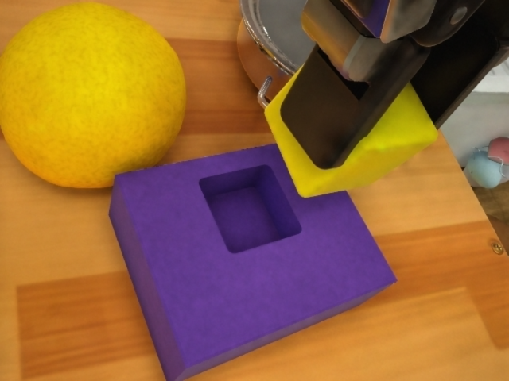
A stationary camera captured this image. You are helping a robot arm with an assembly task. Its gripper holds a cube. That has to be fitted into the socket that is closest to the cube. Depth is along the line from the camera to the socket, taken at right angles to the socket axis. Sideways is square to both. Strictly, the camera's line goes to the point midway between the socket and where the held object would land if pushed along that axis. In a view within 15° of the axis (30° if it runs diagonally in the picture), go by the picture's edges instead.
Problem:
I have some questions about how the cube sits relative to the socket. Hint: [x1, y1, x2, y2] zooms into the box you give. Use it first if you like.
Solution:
[180, 40, 470, 330]
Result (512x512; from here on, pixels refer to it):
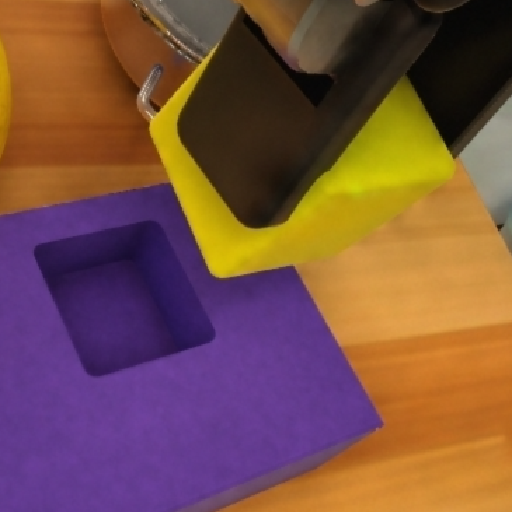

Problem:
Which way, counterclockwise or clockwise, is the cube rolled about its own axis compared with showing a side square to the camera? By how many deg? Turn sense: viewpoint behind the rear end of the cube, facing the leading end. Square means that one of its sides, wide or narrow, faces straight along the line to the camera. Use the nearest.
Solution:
24° clockwise

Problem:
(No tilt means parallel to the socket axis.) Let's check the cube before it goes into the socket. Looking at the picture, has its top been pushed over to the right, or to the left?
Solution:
Right

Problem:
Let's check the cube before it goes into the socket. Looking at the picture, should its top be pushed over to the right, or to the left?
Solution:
Left

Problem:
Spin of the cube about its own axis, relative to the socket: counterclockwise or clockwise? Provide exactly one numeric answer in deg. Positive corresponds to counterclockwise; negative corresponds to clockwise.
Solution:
0

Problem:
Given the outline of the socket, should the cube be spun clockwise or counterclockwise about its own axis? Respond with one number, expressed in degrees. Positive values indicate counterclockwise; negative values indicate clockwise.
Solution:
0
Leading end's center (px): x=241, y=194
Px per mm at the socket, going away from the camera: 4.1
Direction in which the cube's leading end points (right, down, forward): [-0.47, 0.44, 0.77]
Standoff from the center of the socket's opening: 38.8 mm
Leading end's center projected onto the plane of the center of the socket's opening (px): x=161, y=303
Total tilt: 10°
